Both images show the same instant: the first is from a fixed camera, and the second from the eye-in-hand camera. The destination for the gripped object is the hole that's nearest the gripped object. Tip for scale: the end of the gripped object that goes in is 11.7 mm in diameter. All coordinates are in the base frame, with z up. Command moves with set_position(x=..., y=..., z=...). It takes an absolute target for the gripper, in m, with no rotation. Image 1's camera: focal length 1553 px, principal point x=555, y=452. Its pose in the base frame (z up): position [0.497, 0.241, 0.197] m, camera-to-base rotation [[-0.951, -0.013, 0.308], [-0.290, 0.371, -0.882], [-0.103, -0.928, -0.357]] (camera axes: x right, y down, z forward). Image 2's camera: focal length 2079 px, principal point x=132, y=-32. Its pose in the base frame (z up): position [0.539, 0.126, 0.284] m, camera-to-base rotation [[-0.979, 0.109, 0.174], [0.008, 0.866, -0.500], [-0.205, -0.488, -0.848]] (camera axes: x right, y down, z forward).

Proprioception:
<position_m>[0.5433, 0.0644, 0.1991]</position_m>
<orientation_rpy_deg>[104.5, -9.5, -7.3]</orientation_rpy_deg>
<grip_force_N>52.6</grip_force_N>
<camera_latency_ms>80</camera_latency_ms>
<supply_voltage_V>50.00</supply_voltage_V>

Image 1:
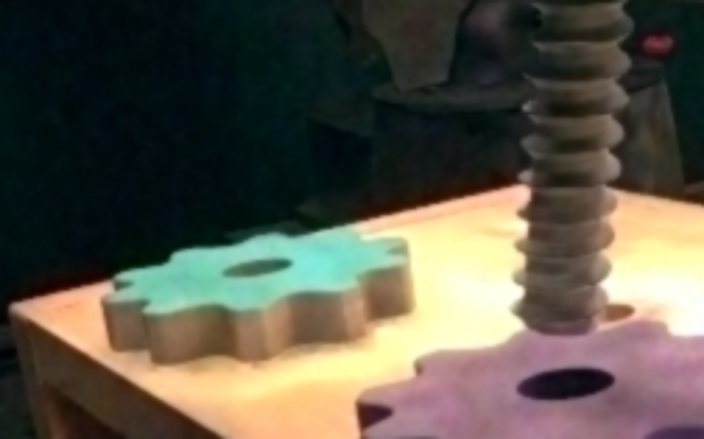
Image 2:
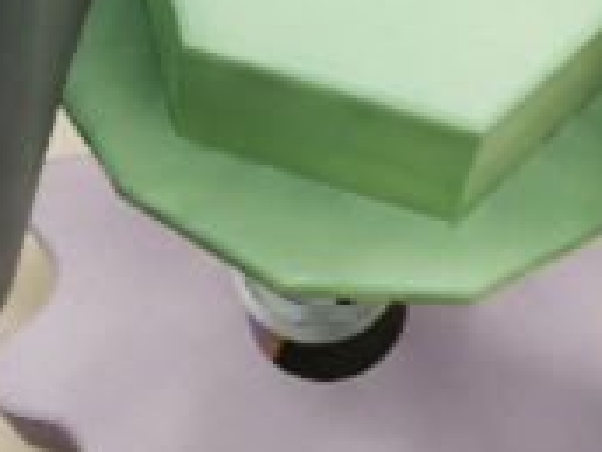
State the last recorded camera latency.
80 ms
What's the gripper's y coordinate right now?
0.0644
